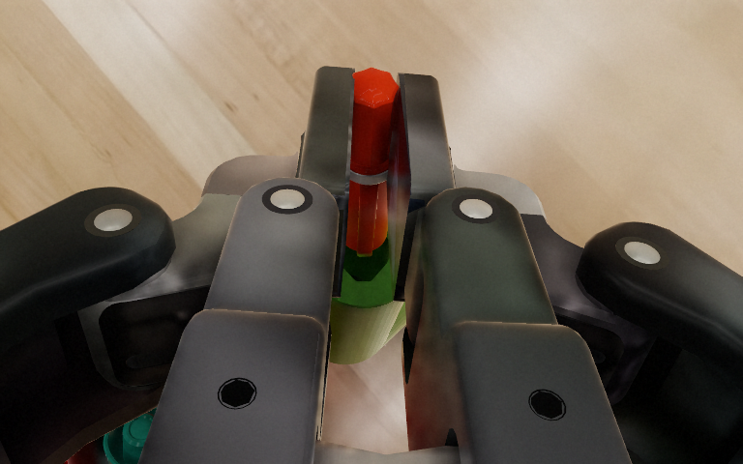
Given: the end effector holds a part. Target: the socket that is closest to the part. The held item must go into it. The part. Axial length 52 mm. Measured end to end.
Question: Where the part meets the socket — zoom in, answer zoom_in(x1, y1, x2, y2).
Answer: zoom_in(230, 110, 440, 320)
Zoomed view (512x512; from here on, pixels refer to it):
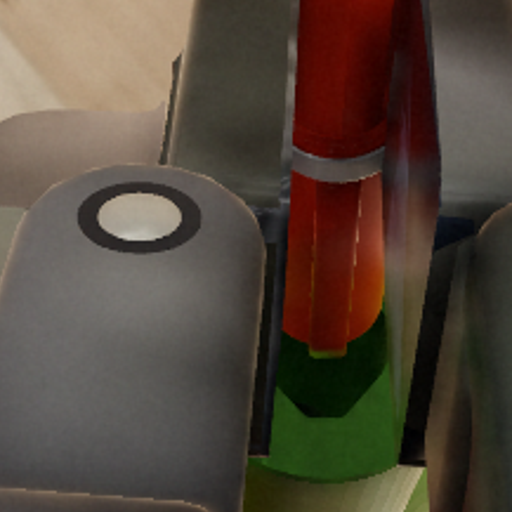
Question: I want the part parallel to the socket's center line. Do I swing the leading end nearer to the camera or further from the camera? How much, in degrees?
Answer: Nearer, 1°
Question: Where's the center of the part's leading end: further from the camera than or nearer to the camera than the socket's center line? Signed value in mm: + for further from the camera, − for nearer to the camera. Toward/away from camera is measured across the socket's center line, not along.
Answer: 4.4
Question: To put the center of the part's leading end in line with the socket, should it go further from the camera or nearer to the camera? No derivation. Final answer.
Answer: Nearer
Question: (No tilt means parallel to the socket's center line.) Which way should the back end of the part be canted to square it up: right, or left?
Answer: It should be canted right.
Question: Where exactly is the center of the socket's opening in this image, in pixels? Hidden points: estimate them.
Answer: [321, 345]
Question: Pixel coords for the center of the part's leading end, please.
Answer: [324, 302]
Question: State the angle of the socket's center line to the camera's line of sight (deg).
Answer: 26°
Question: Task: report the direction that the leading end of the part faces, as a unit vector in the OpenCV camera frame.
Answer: [-0.04, 0.46, 0.89]
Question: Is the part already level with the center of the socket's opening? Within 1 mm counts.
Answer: Yes
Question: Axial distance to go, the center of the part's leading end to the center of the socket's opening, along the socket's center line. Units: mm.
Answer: 0.5 mm
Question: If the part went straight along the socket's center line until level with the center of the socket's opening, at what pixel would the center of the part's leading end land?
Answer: [324, 304]
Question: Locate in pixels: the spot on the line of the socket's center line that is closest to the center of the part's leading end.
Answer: [322, 343]
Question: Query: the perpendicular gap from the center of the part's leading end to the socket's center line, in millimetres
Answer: 4.4 mm
